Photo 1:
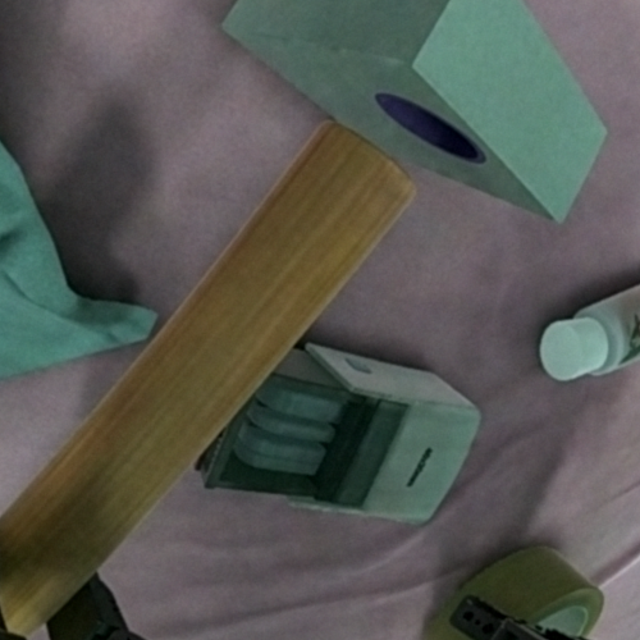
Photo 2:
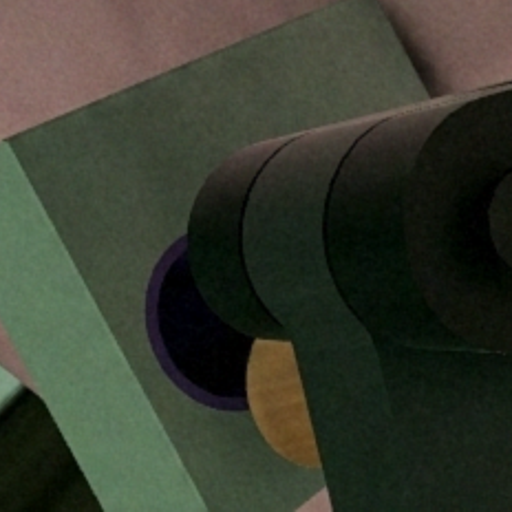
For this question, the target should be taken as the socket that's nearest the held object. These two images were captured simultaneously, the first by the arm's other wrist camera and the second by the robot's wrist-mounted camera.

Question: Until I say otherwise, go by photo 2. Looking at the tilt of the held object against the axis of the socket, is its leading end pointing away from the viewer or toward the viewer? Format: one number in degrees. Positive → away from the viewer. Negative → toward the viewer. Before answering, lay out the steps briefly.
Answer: If it were straight, the held object would be seen about 35° from end-on
It's seen about 40° from end-on
Its back end leans 40 - 35 = 5° away from the viewer, so its leading end points toward the viewer
Final answer: -5
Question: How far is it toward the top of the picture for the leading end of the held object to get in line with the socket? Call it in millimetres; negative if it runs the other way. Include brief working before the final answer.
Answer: Leading end at (307, 384), socket at (231, 316)
Gap along the axis ≈ 14.7 mm
Pushed straight in, it lands at (259, 401)
Its miss has a component of 89.5 px toward the bottom of the picture
Scale that way ≈ 5.83 px/mm
Offset = 89.5 / 5.83 = 15.4 mm
Final answer: 15.4
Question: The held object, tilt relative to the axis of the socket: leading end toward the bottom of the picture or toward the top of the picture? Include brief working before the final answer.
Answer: Leading end at (307, 384)
10 mm back along its center line: (347, 375)
If it were straight, that would be at (342, 373)
The difference has a component of 3.9 px toward the bottom of the picture
At about 6.3 px/mm, that's 3.9 / 6.3 = 0.6 mm
Its back end leans asin(0.6 / 10) = 3° that way, so its leading end points toward the top of the picture
Final answer: Up
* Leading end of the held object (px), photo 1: (372, 153)
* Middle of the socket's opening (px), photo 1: (430, 129)
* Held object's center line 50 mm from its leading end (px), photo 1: (237, 324)
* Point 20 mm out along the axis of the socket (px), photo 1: (389, 197)
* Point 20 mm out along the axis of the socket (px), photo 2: (295, 288)
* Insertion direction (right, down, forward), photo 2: [-0.68, 0.34, 0.65]
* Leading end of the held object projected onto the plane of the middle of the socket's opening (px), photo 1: (405, 100)
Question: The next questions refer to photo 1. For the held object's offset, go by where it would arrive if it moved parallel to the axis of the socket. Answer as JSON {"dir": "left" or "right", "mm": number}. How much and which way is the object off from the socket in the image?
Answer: {"dir": "left", "mm": 8.9}
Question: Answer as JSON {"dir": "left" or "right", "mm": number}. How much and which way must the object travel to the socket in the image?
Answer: {"dir": "right", "mm": 8.9}
